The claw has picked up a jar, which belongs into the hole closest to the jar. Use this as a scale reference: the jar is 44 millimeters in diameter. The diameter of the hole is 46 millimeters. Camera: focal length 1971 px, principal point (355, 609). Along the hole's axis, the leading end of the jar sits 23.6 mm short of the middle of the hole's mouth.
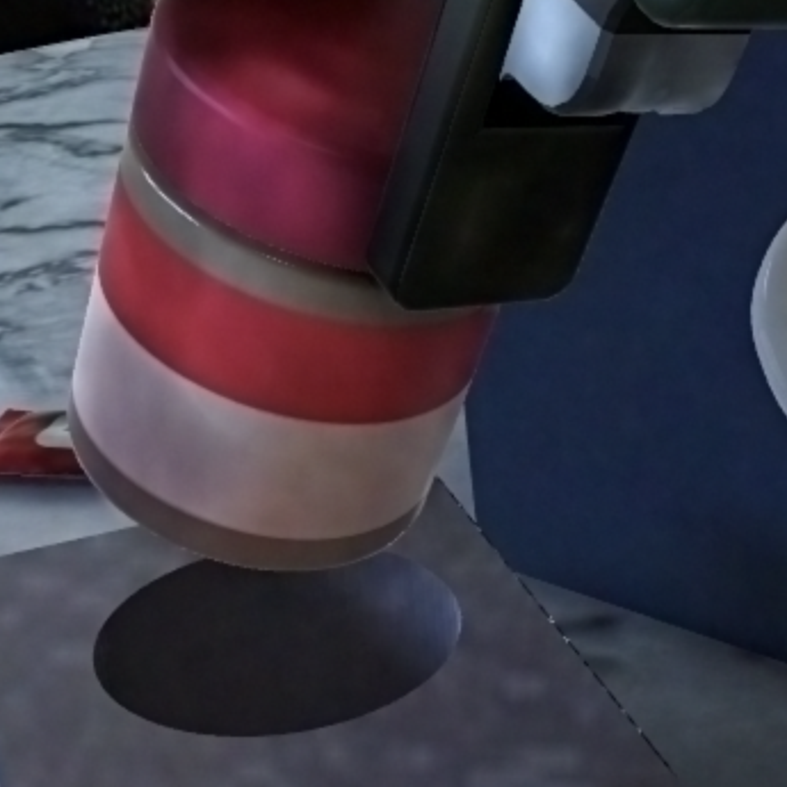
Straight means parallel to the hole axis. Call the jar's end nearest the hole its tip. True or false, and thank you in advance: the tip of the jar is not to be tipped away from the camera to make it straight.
True
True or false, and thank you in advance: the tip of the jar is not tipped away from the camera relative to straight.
False
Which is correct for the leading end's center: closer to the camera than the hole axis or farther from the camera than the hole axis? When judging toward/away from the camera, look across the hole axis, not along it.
farther
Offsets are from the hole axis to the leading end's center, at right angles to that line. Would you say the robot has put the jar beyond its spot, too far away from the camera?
Yes
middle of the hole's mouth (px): (276, 631)
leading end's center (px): (245, 456)
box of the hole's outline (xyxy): [93, 542, 459, 736]
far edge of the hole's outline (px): (265, 544)
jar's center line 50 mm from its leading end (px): (355, 85)
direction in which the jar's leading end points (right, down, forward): [-0.26, 0.71, 0.65]
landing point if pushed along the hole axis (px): (268, 624)
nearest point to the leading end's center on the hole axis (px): (254, 462)
